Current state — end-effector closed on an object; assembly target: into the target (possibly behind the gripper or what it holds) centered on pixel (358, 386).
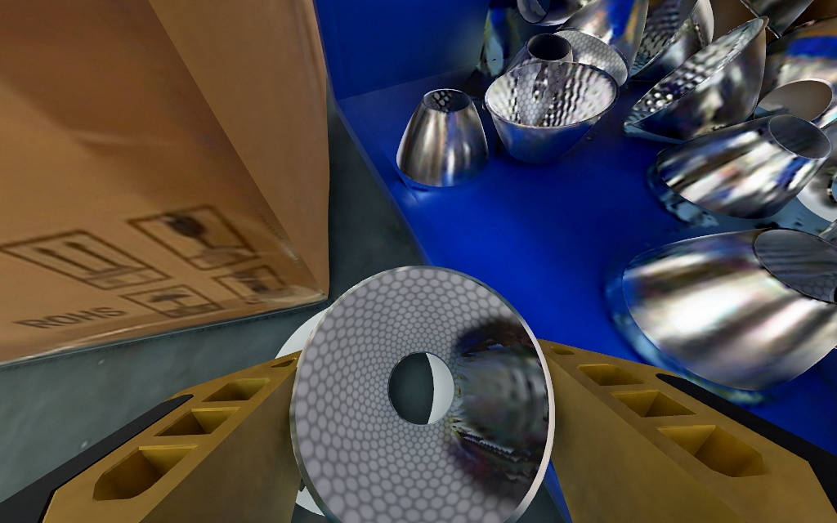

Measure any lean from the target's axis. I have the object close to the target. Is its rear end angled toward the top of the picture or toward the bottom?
Bottom
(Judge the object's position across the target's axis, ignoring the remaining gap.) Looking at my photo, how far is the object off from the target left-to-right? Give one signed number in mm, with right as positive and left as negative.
+29.0 mm
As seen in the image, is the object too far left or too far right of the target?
Too far right
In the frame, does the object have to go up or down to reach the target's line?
It has to go up in the frame.
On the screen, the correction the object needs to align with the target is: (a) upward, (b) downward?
(a) upward
